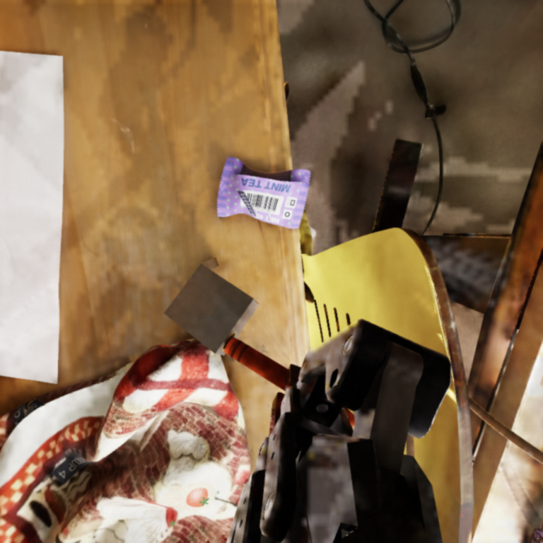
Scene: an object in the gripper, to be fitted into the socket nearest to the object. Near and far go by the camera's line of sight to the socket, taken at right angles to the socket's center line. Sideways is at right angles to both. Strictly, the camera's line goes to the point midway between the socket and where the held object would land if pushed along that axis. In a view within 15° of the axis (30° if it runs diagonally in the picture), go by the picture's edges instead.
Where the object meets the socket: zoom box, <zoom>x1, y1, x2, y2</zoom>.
<zoom>200, 310, 300, 410</zoom>
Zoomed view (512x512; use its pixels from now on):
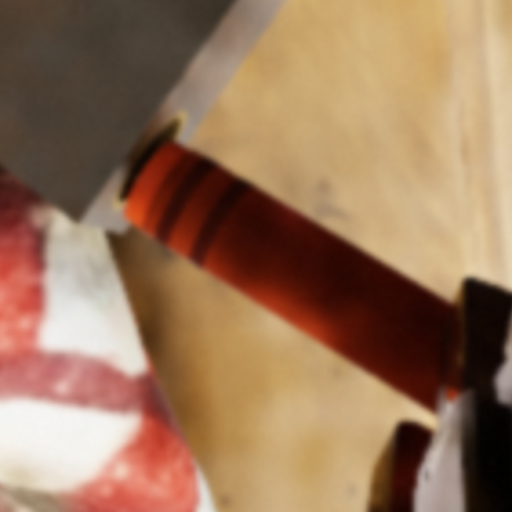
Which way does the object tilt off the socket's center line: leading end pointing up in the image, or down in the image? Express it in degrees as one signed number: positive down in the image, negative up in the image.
+5
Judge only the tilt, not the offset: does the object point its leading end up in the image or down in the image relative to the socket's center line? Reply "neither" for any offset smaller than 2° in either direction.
Down
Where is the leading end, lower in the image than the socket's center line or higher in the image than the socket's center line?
Lower
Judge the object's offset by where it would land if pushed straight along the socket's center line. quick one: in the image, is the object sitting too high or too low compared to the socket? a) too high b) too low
b
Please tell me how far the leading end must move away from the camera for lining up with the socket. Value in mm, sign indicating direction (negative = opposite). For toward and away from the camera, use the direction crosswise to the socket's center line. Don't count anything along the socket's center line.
+5
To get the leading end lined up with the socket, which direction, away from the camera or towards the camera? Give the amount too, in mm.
Away, 5 mm
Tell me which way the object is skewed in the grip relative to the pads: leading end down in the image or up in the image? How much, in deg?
0°
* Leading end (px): x=147, y=177
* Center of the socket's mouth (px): x=150, y=160
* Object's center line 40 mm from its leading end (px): x=421, y=344
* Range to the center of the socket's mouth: 21.2 cm
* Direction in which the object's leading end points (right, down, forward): [-0.85, -0.41, 0.34]
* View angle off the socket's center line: 70°
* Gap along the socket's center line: 3 mm
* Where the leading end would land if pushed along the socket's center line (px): x=129, y=164
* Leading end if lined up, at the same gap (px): x=167, y=172
